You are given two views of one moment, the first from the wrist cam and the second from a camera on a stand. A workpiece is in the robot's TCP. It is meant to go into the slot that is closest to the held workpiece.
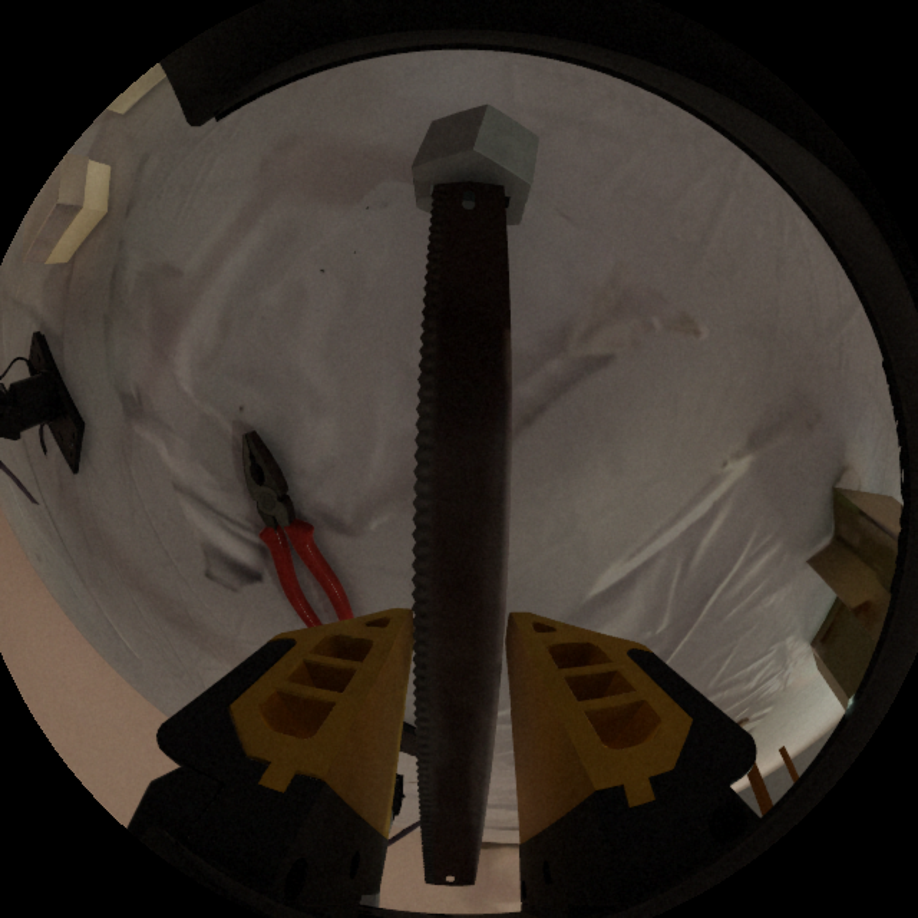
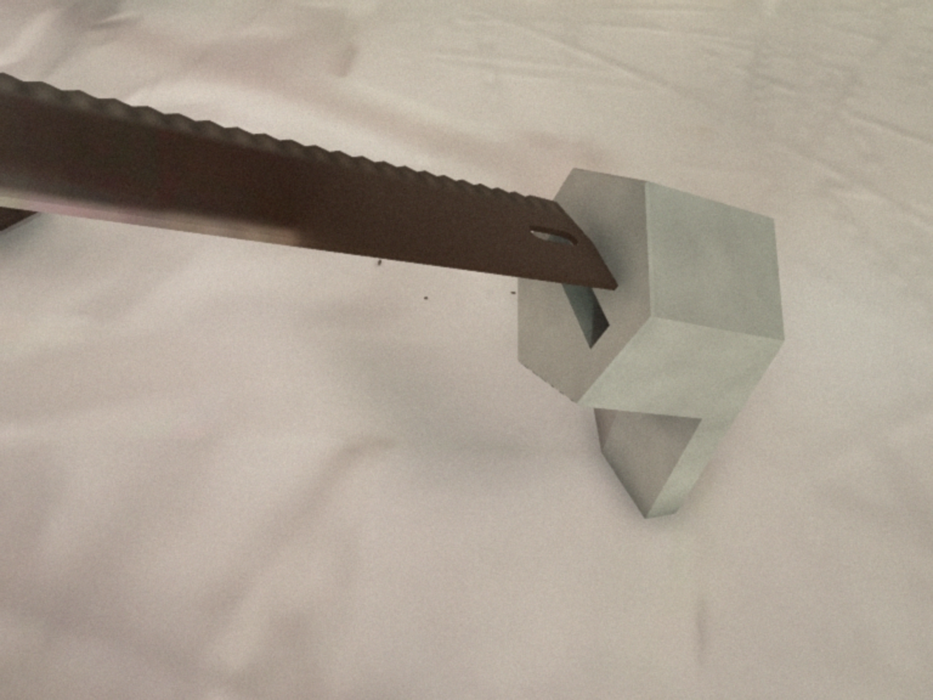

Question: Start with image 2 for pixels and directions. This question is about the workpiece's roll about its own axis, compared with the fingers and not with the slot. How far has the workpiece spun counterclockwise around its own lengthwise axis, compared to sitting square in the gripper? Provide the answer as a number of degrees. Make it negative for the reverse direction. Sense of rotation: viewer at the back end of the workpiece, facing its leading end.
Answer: 0

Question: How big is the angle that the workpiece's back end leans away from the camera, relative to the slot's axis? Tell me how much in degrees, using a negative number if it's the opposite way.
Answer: -10

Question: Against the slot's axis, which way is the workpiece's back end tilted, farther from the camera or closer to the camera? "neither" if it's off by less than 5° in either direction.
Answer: closer

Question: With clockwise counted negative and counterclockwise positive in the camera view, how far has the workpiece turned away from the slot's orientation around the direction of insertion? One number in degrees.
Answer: +3°

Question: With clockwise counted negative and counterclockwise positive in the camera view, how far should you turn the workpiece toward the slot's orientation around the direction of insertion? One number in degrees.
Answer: -3°

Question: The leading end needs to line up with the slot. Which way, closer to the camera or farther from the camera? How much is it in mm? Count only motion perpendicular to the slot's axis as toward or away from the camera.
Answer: 5.1 mm farther
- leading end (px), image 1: (469, 182)
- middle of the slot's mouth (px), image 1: (469, 195)
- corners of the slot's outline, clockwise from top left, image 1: (430, 184), (510, 197), (508, 208), (430, 196)
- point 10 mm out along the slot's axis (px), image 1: (465, 212)
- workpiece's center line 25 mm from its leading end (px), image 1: (468, 227)
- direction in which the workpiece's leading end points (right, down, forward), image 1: [0.03, -1.00, 0.07]
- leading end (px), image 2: (591, 245)
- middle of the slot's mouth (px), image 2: (574, 281)
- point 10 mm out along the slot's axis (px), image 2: (533, 273)
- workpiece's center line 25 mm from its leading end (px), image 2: (492, 226)
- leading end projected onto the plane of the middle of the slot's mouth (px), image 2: (597, 246)
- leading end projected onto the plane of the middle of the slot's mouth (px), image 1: (469, 179)

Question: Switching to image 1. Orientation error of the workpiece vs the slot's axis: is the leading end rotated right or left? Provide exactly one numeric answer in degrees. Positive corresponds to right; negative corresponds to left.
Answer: -9

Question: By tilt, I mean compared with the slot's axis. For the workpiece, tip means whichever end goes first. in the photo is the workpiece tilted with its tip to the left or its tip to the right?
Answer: left
